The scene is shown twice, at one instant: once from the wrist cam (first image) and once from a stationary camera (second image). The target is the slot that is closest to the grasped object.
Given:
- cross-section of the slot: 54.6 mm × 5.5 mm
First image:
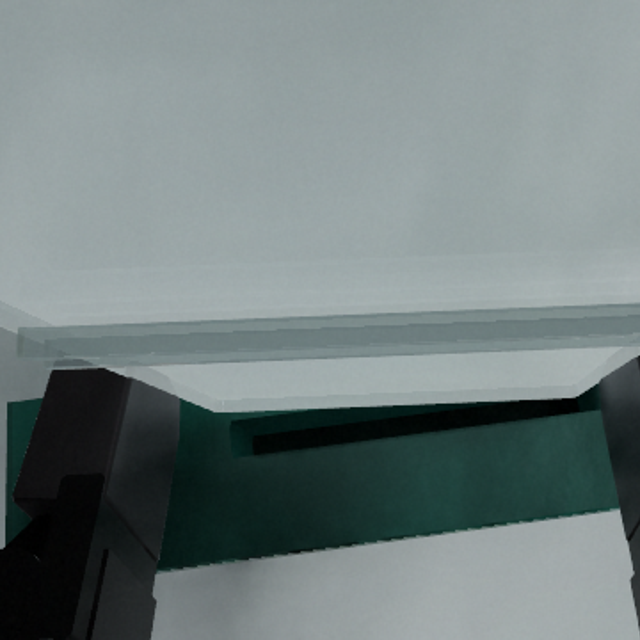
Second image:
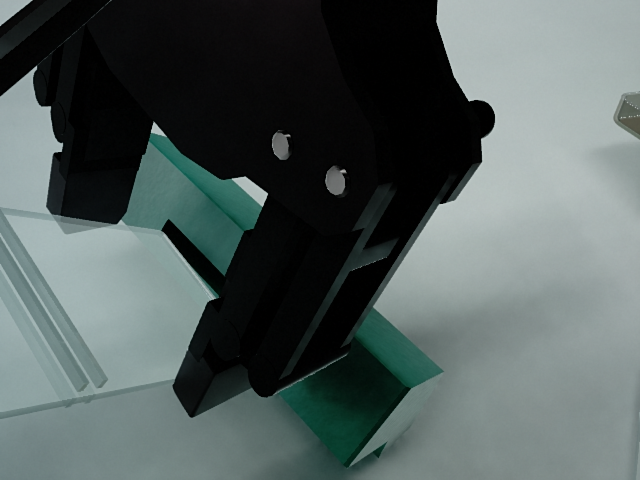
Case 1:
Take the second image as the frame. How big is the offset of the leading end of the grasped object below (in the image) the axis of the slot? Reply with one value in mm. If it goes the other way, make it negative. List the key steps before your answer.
Leading end at (209,294), slot at (218,282)
Gap along the axis ≈ 4.6 mm
Pushed straight in, it lands at (220,293)
Its miss has a component of 11.3 px toward the bottom of the picture
Scale that way ≈ 3.54 px/mm
Offset = 11.3 / 3.54 = 3.2 mm
Final answer: 3.2
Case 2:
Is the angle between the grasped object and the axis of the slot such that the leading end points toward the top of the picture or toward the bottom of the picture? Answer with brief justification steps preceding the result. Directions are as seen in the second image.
Leading end at (209,294)
50 mm back along its center line: (50,293)
If it were straight, that would be at (42,303)
The difference has a component of 9.1 px toward the top of the picture
At about 5.08 px/mm, that's 9.1 / 5.08 = 1.8 mm
Its tail end leans asin(1.8 / 50) = 2° that way, so its leading end points toward the bottom of the picture
Final answer: Down
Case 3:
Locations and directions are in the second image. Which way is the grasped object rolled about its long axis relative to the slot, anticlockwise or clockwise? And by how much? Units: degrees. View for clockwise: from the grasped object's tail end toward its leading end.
5° clockwise
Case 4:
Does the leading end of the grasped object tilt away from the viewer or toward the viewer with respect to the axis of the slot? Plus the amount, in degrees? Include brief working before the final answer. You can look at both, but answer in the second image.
If it were straight, the grasped object would be seen about 41° from end-on
It's seen about 38° from end-on
Its tail end leans 41 - 38 = 3° toward the viewer, so its leading end points away from the viewer
Final answer: 3° away
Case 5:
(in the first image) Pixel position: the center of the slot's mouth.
(416,415)
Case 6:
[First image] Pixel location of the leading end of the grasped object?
(396,399)
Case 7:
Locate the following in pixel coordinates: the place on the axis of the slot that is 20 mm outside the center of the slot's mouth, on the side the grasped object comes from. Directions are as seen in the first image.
(415,388)
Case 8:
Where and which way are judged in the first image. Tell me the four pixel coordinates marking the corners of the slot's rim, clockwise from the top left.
(229,420), (596,373), (603,409), (231,458)
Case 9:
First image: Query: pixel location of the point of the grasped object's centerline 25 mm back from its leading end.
(387,372)
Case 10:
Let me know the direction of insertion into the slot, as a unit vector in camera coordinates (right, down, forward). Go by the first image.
[-0.01, 0.28, 0.96]
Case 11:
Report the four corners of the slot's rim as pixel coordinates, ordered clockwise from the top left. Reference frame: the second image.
(168,218), (286,340), (275,355), (159,232)
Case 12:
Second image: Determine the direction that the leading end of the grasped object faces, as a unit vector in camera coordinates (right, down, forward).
[0.45, 0.09, 0.89]
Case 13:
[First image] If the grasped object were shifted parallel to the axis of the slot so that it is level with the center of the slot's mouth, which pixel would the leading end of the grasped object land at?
(397,404)
